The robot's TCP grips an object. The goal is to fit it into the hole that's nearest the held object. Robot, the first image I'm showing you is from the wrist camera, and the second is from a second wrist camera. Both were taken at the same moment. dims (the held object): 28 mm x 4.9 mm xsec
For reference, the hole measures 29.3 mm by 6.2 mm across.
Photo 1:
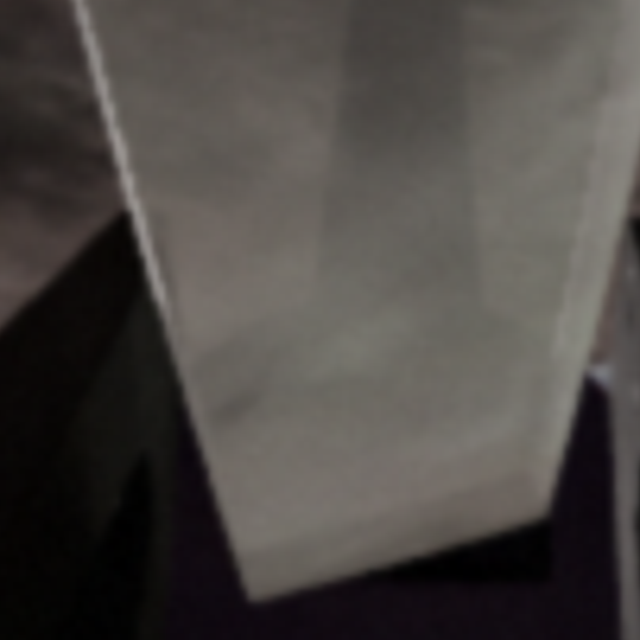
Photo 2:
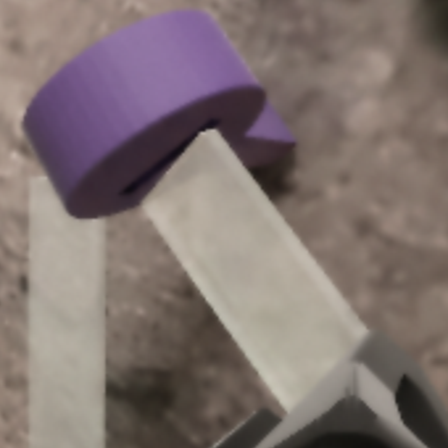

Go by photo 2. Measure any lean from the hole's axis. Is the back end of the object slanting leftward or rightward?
It slants rightward.
